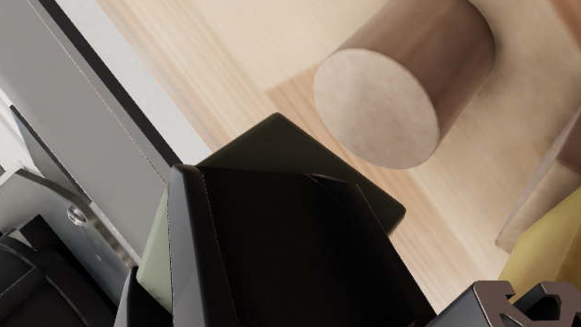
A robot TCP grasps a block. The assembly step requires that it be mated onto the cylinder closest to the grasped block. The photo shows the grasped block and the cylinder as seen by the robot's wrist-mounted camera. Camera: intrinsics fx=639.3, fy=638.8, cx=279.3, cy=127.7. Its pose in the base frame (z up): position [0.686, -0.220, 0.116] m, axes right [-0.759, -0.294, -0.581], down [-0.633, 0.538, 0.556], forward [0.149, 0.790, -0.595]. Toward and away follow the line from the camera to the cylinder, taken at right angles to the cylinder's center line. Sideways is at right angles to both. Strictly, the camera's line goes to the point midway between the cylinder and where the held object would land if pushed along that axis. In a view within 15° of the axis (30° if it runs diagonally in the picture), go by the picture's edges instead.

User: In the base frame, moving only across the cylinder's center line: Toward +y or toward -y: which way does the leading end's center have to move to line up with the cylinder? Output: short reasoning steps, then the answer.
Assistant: Move to the right ≈ -3.5 mm, along [-1.00, 0.06, 0.00]
Move away from the viewer ≈ -2.4 mm, along [0.06, 1.00, 0.00]
y: -3.5 × 0.06 + -2.4 × 1.0 = -2.6 mm
Answer: -y
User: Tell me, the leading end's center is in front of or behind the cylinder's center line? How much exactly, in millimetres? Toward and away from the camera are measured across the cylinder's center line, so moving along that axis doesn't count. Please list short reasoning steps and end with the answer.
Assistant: Leading end at (312, 208), cylinder at (372, 112)
Gap along the axis ≈ 24.7 mm
Pushed straight on, it lands at (379, 130)
Its miss has a component of 8.4 px away from the viewer
Scale that way ≈ 3.43 px/mm
Offset = 8.4 / 3.43 = 2.4 mm
Answer: Behind, 2.4 mm
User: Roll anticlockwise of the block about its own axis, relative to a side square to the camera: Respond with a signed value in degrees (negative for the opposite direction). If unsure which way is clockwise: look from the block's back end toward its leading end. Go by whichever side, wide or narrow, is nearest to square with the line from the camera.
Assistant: 11
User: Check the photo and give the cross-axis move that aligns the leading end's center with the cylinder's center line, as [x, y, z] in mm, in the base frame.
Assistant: [3.3, -2.6, 0.0]
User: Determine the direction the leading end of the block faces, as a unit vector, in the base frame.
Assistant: [-0.05, 0.22, -0.98]
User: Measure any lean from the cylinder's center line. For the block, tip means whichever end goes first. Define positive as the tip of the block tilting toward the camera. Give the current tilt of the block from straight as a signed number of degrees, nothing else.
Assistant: -12
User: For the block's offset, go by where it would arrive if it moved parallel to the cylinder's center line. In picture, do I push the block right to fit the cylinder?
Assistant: No
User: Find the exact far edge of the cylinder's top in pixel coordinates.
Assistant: (342, 147)
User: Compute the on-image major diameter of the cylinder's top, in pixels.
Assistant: 144 px
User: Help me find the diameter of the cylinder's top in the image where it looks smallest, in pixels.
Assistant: 99 px
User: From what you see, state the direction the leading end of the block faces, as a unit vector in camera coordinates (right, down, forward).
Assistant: [0.54, -0.40, 0.74]
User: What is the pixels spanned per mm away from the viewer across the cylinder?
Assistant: 3.5
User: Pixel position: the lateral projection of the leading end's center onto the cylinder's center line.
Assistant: (302, 189)
